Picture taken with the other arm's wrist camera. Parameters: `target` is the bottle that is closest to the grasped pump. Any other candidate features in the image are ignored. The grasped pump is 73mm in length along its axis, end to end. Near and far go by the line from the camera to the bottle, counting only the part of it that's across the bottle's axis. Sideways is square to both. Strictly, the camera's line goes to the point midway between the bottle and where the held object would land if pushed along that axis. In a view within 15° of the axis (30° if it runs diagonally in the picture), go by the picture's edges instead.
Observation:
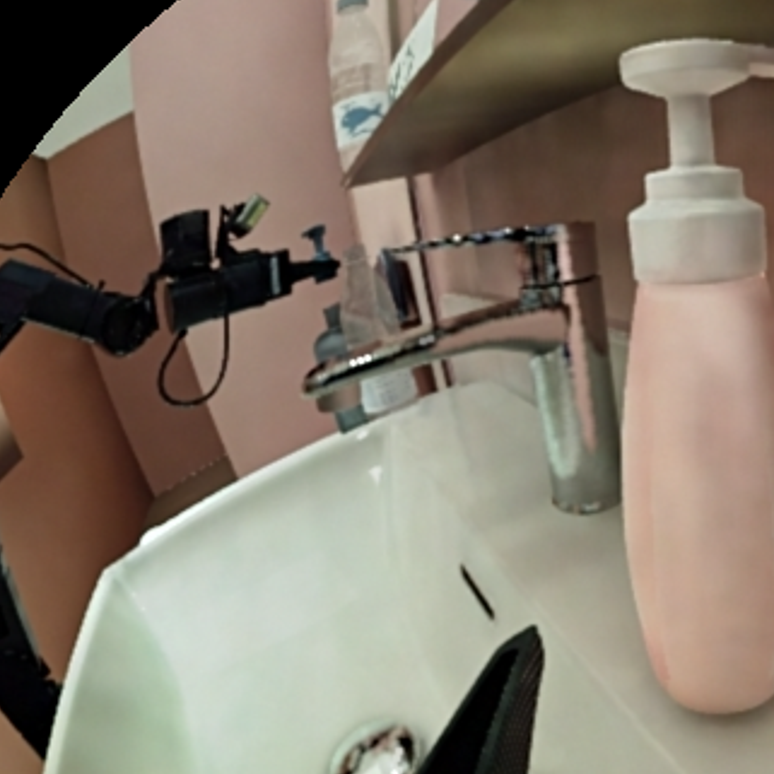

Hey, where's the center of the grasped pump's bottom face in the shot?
x=326, y=280
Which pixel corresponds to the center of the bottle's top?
x=331, y=305
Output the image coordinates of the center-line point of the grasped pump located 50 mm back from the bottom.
x=318, y=242
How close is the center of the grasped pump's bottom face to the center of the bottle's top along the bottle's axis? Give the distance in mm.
Hard to tell from this far: probably 0 to 62 mm. A closer look would help.
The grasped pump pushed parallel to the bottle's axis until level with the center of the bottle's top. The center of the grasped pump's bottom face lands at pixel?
x=332, y=305
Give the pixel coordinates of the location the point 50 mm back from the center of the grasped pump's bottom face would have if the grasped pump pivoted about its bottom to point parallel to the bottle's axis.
x=318, y=242
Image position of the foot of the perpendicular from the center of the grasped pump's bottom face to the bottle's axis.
x=325, y=281
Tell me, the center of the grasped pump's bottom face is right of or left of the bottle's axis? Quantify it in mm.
Hard to tell from this view: probably between 7.0 mm left and 5.0 mm right. I'd look again from closer, or from another side.
